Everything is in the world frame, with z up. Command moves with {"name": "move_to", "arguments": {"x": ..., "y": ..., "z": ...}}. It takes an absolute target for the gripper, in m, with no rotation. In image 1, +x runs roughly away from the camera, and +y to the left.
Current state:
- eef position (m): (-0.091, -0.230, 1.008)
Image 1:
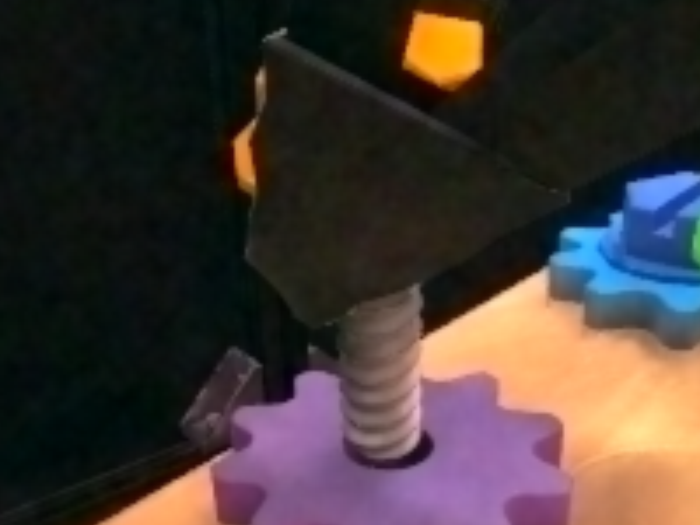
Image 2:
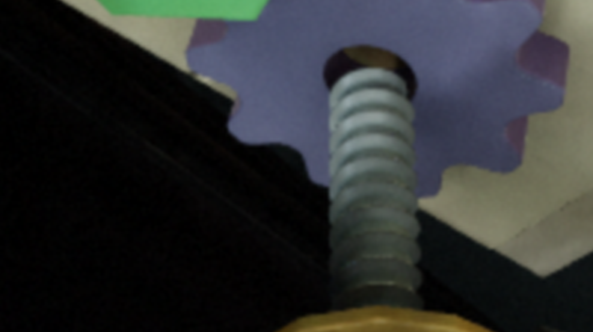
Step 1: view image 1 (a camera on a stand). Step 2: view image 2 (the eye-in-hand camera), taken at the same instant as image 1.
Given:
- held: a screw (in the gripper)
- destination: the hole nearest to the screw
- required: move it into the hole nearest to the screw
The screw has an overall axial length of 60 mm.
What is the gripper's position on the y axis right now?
-0.230

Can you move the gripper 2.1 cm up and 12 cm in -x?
{"name": "move_to", "arguments": {"x": -0.211, "y": -0.230, "z": 1.029}}

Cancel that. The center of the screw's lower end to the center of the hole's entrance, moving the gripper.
{"name": "move_to", "arguments": {"x": -0.091, "y": -0.230, "z": 1.006}}
